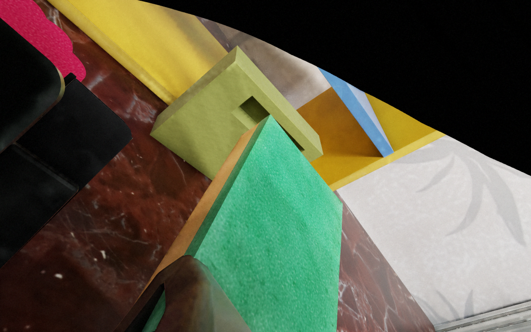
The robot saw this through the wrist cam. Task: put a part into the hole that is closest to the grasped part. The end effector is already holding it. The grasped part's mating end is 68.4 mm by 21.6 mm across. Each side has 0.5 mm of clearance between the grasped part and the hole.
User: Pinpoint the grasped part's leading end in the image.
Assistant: (293, 169)
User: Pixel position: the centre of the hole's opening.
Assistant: (269, 132)
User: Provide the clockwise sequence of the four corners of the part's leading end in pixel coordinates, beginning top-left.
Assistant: (241, 133), (270, 113), (343, 203), (313, 216)
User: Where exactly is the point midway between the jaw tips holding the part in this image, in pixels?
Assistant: (245, 328)
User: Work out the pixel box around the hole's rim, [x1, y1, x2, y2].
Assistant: [230, 95, 305, 162]
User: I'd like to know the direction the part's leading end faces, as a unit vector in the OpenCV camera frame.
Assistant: [0.23, -0.55, 0.80]
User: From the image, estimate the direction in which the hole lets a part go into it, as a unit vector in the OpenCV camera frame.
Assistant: [-0.02, -0.67, 0.74]
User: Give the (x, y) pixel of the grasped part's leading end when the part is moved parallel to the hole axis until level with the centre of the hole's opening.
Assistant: (285, 97)
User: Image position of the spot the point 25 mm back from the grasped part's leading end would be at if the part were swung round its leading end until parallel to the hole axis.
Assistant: (298, 202)
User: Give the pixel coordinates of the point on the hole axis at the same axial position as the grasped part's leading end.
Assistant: (273, 206)
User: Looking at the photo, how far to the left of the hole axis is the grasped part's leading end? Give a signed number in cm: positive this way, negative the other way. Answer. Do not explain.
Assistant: -1.41
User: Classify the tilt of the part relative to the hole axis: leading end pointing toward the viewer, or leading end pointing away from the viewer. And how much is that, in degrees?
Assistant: 9 deg away
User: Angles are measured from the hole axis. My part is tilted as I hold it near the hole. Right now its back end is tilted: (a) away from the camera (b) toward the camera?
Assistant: b
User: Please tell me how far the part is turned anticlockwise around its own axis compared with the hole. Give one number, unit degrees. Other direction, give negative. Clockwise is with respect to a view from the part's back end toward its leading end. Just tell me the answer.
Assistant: 1
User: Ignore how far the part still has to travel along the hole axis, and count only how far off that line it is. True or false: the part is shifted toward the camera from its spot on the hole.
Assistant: True
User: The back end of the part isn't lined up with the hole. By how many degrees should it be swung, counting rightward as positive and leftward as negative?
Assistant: +14°
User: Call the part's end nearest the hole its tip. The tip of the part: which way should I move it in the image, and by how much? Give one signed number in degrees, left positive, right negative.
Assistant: 14°
